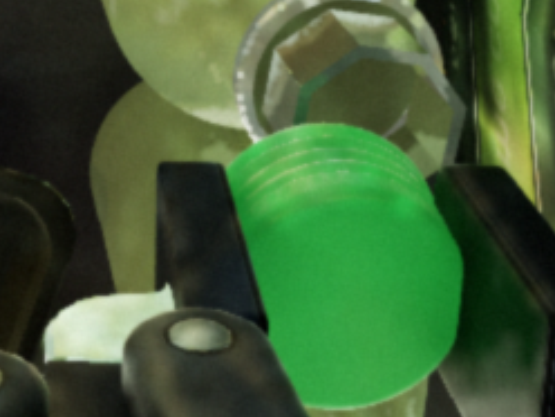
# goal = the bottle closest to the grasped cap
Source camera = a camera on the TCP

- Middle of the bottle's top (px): [376, 131]
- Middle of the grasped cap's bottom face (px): [314, 224]
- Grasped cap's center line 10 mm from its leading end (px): [330, 267]
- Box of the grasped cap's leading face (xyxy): [200, 118, 427, 325]
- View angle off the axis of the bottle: 25°
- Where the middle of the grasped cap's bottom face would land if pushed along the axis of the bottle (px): [309, 215]
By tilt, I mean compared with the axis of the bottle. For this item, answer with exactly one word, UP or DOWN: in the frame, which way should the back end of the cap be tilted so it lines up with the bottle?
UP
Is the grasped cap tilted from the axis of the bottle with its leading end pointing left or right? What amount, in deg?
3° right
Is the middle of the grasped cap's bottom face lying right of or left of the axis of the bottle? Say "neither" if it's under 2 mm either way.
Left
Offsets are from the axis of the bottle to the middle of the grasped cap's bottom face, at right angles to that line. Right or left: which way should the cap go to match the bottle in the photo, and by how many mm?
Right, 7 mm
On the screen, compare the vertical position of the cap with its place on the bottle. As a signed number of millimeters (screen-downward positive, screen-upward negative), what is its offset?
+10 mm
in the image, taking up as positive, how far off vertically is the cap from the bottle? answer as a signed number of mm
-10 mm
